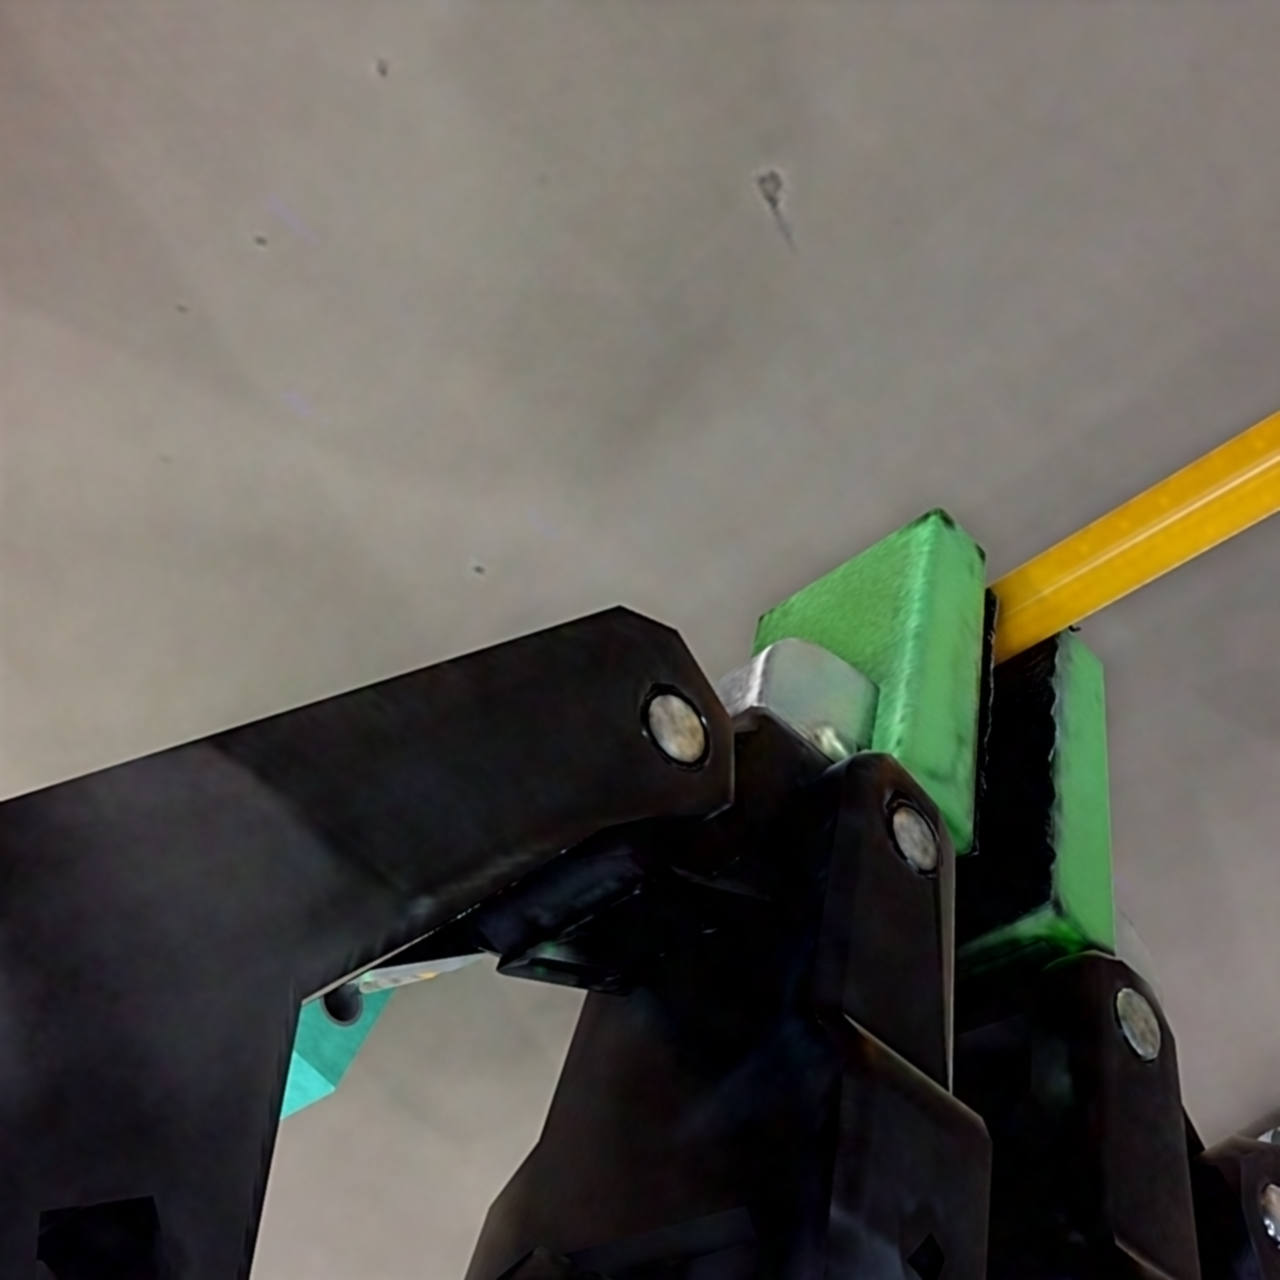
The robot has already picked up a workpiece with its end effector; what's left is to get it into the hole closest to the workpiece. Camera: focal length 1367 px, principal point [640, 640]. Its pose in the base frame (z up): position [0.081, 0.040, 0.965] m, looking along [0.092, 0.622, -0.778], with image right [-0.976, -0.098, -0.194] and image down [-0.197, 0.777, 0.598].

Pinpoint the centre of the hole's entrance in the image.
[341, 1001]

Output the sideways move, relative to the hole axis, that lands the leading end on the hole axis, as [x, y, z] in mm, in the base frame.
[-0.2, 0.1, -0.2]

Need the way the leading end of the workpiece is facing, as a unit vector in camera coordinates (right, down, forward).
[-0.64, 0.45, 0.62]

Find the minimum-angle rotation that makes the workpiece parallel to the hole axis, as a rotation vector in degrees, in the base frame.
[4, -3, -2]

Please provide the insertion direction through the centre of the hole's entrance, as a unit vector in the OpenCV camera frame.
[-0.69, 0.48, 0.54]

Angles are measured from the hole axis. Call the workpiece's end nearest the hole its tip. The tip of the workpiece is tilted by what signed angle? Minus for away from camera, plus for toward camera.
-5.3°

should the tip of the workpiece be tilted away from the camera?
no

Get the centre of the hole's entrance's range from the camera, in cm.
21.7 cm

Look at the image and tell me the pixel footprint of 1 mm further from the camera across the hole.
5.4

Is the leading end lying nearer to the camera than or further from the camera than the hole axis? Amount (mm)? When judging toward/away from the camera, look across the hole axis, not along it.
0.3 mm nearer

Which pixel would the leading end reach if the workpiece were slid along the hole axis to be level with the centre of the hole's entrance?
[339, 1001]

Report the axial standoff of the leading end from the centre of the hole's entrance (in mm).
2.9

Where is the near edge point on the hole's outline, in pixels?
[326, 1009]

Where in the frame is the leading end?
[351, 995]
